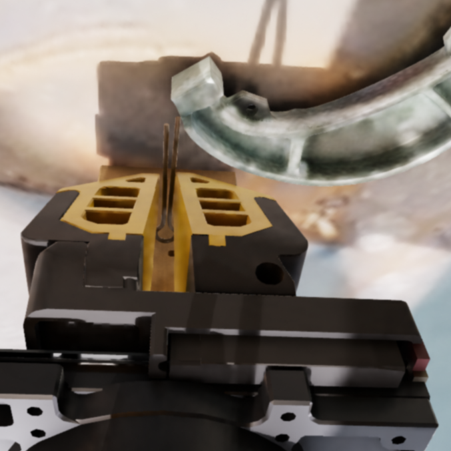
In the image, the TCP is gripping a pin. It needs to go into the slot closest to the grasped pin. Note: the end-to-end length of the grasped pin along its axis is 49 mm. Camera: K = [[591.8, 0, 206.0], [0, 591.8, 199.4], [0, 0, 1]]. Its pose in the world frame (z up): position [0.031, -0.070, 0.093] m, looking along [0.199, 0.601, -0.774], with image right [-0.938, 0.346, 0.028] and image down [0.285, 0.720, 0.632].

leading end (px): (165,242)
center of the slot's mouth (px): (181,253)
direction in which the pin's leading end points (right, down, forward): [-0.08, 0.79, 0.61]
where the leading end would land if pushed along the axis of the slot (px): (164,252)
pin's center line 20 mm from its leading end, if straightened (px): (167,197)

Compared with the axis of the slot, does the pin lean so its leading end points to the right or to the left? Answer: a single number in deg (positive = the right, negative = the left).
0

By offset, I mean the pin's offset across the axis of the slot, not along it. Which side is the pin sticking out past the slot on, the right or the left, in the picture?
left

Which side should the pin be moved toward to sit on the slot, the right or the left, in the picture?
right

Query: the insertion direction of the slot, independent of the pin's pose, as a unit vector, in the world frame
[0.42, 0.91, 0.00]

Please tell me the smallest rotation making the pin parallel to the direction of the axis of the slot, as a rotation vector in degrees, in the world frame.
[-1, 1, 0]

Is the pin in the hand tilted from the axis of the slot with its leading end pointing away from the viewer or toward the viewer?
toward

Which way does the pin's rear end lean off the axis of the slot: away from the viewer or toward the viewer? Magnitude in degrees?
2 degrees away

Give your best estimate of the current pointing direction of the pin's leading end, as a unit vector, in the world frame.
[0.42, 0.91, 0.03]

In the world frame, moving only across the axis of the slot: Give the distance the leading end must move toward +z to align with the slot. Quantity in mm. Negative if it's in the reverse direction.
+0.3
